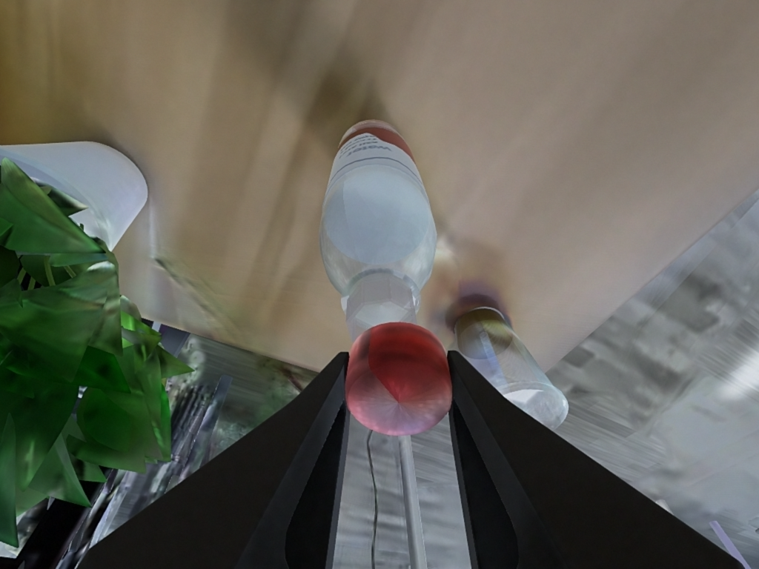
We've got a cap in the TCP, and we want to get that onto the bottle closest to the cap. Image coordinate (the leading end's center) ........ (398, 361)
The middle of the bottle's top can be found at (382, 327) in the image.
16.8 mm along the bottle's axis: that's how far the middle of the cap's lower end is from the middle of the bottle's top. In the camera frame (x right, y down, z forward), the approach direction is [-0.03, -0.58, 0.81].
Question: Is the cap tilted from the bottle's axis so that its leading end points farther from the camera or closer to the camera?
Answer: Farther

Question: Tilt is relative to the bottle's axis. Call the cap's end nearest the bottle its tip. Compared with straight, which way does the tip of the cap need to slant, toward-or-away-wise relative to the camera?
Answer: Toward the camera

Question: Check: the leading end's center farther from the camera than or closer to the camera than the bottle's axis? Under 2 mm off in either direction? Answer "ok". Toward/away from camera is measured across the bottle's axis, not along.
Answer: ok
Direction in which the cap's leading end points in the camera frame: [0.03, -0.51, 0.86]
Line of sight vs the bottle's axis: 42°
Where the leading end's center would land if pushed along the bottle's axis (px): (394, 327)
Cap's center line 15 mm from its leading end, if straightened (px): (401, 400)
